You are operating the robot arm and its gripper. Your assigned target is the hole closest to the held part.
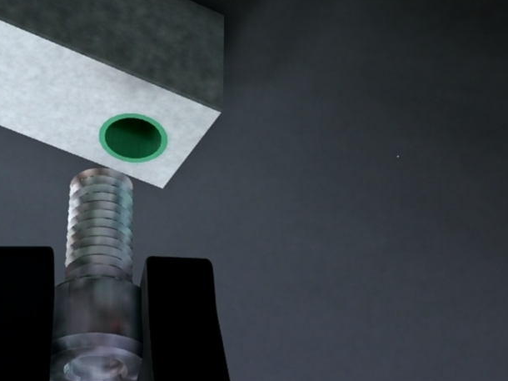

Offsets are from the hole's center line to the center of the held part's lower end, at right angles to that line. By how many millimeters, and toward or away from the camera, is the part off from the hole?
9 mm toward the camera.

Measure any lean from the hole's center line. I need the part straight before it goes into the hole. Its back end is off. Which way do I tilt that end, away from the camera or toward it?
Toward the camera.

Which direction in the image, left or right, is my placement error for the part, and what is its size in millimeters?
Left, 3 mm

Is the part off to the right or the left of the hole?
It's off to the left.

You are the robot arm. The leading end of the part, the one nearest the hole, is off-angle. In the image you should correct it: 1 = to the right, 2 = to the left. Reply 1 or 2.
1

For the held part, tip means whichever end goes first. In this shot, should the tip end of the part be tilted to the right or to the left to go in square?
It should be tilted to the right.
